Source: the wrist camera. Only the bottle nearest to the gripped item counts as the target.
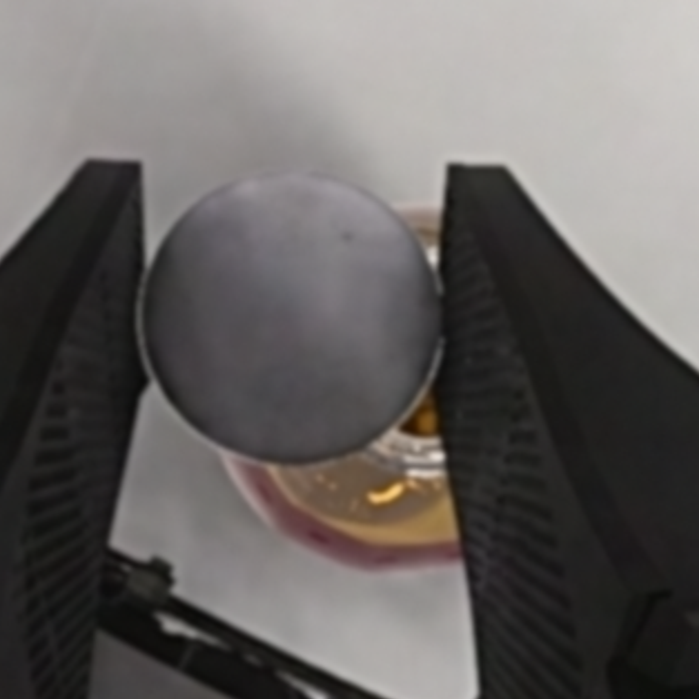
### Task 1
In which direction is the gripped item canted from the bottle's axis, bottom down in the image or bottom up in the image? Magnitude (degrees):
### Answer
0°

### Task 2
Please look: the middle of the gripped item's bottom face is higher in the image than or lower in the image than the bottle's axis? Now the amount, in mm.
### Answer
Higher, 0.4 mm
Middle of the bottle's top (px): (436, 346)
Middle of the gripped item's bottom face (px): (293, 328)
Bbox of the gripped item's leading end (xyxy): [154, 193, 434, 467]

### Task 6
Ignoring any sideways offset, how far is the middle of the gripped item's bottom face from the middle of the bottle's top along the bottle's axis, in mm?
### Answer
Hard to tell when looking along the axis: probably 4 to 20 mm. A side view would settle it.
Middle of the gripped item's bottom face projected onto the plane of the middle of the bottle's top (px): (296, 342)
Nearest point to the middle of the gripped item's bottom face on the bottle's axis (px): (448, 333)
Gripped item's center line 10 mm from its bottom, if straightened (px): (291, 316)
